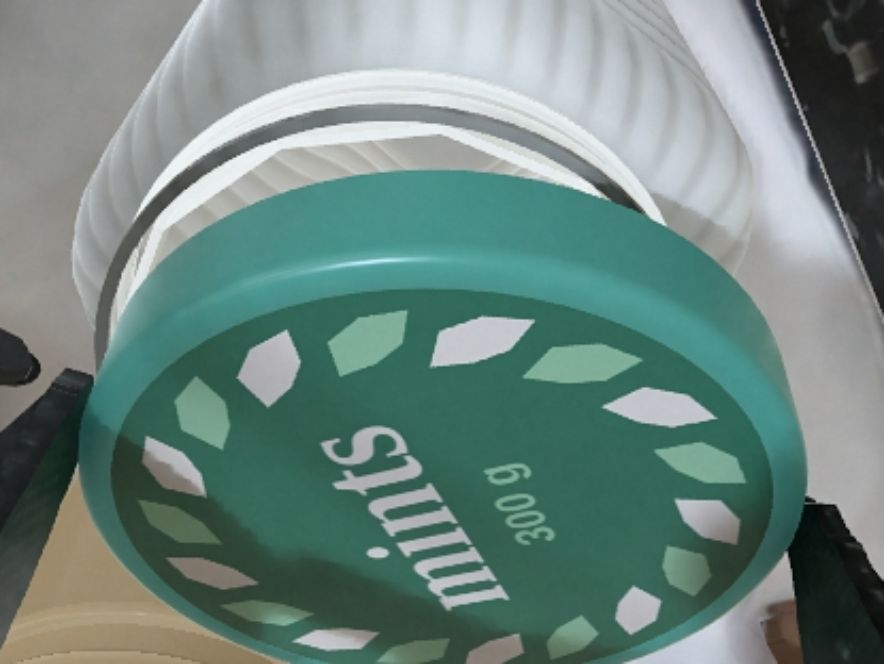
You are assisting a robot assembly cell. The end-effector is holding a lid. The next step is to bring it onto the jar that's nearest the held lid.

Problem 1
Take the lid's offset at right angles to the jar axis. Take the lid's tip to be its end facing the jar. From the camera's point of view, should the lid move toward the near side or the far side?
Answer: Toward the far side.

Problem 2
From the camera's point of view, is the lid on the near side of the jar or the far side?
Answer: The near side.

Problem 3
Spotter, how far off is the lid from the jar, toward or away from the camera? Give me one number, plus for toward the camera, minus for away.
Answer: +0.8 mm

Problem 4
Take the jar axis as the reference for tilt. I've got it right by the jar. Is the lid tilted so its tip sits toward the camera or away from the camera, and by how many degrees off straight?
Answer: Tip toward the camera, 10°

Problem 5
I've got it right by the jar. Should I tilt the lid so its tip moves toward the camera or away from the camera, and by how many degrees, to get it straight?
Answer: Tip away from the camera, 10°

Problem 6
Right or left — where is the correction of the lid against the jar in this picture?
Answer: Left
